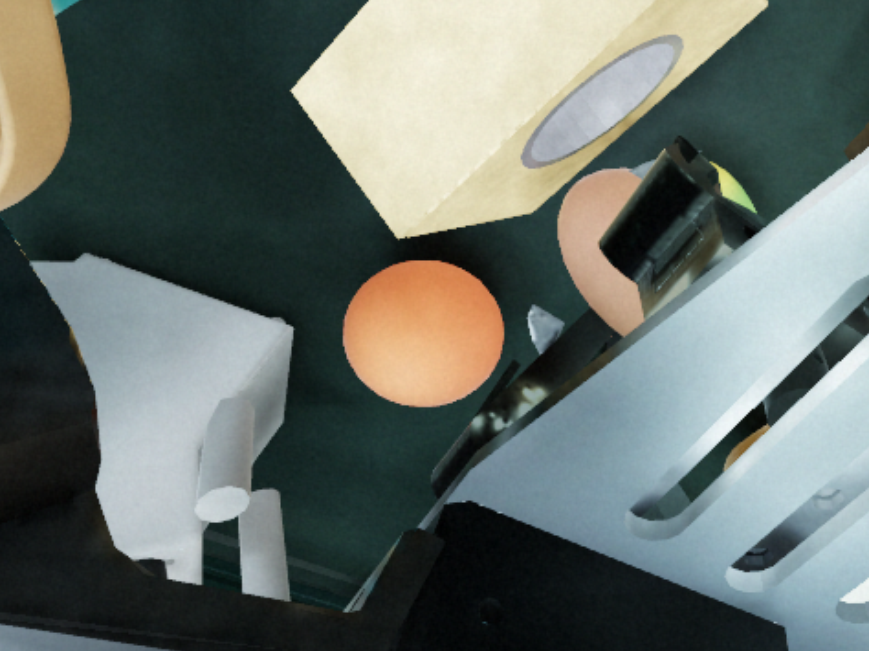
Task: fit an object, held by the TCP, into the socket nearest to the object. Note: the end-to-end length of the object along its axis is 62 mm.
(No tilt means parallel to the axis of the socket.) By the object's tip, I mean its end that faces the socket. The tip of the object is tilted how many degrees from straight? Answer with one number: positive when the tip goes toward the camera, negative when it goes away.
-3°

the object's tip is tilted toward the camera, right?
no

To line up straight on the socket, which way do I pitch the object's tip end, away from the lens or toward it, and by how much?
Toward the lens, 3°

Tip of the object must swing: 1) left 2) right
2

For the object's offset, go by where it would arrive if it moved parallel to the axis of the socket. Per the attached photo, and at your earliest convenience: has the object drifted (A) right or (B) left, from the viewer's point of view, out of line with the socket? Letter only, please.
B

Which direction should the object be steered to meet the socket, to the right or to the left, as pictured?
It should be steered to the right.

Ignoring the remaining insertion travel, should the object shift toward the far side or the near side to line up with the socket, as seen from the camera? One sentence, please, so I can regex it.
It should shift toward the near side.

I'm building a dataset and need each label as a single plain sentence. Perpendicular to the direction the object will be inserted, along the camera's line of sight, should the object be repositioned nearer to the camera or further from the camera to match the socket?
It should be repositioned nearer to the camera.
